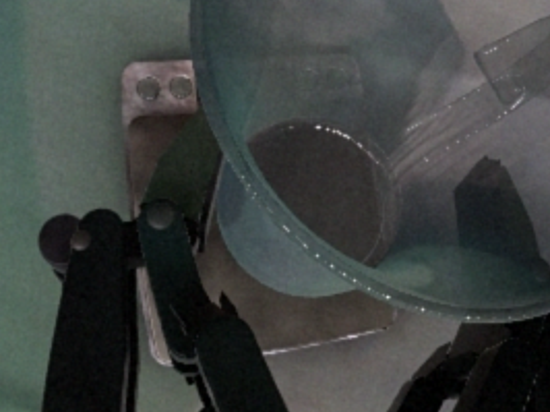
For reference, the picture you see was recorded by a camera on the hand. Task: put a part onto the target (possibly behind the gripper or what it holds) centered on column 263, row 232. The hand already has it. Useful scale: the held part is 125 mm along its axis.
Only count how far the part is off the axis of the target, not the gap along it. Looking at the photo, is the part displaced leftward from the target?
No
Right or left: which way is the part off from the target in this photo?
It's off to the right.
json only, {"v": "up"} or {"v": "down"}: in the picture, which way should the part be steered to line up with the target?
{"v": "down"}
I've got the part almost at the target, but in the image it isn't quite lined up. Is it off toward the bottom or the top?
top
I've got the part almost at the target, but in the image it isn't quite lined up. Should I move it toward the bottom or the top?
bottom
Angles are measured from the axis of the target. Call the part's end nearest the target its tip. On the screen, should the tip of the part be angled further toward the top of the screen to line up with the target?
Yes
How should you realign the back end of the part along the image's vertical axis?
Tilt it down
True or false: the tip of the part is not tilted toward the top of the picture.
True
